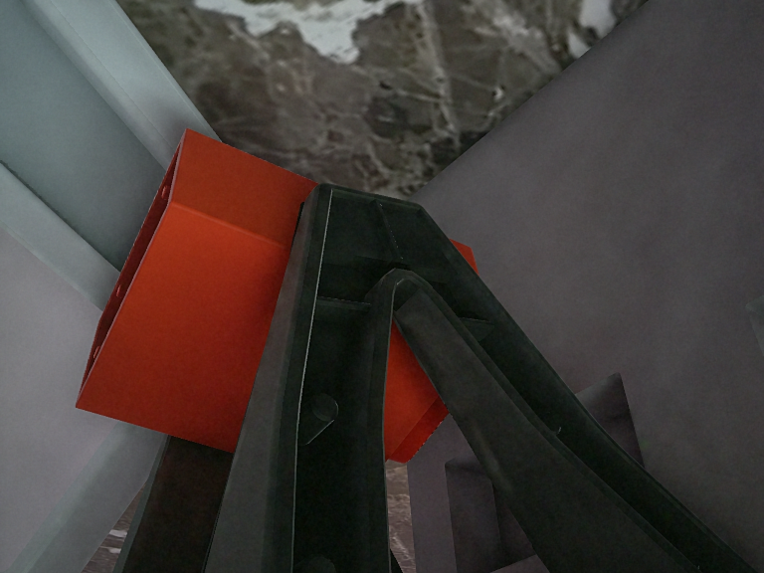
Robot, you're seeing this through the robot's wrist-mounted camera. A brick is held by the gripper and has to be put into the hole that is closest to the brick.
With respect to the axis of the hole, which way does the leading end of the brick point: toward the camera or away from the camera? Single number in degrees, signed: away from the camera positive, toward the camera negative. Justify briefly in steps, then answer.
If it were straight, the brick would be seen about 50° from end-on
It's seen about 63° from end-on
Its back end leans 63 - 50 = 13° away from the camera, so its leading end points toward the camera
Answer: -13
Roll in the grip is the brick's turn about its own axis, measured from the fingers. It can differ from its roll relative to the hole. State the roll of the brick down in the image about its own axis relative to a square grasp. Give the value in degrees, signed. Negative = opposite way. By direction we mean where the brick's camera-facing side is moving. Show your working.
Across its leading end, its midline runs from [397, 444] to [502, 312]
Square in the fingers, that would run from [397, 425] to [506, 331]
So it's rolled about 14° up in the image
Answer: -14
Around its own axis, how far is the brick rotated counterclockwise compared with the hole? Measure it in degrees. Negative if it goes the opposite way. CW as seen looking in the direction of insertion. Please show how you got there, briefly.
Across its leading end, its midline runs from [397, 444] to [502, 312]
Matched to the hole, that would run from [397, 425] to [506, 331]
So it's rolled about 14° counterclockwise
Answer: +14
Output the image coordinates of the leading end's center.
[447, 382]
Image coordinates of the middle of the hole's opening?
[535, 482]
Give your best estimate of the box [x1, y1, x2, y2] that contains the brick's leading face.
[396, 296, 505, 462]
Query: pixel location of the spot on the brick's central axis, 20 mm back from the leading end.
[310, 334]
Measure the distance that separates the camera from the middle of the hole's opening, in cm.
13.0 cm
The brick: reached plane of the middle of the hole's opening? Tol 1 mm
No
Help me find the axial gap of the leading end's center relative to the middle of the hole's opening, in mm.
21.6 mm
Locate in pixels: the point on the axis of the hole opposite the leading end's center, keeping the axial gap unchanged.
[425, 448]
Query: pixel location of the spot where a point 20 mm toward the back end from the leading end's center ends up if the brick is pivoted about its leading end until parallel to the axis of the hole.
[325, 337]
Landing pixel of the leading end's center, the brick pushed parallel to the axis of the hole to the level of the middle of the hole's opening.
[554, 421]
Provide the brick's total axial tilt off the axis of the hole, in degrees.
13°
